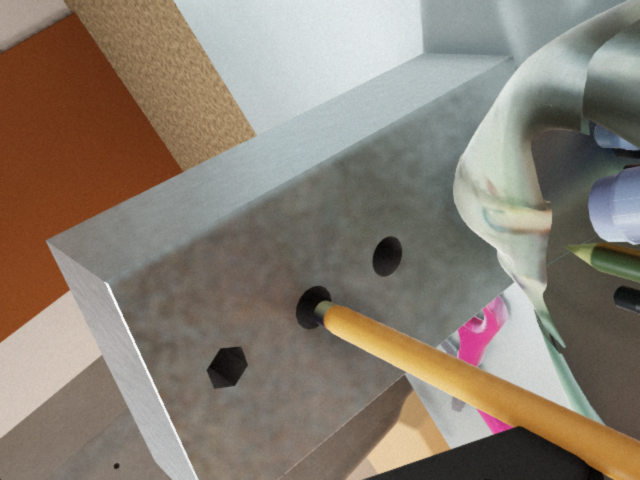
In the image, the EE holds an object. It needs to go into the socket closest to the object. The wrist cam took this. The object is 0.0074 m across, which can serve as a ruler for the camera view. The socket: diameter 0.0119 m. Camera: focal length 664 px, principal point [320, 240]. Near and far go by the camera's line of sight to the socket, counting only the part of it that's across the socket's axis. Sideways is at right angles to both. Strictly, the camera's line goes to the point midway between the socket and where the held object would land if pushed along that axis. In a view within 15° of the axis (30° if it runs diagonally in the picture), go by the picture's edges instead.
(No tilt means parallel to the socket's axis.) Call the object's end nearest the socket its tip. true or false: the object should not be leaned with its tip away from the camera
true
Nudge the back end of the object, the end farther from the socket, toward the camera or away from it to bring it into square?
Away from it
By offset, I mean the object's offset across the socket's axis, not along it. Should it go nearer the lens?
Yes
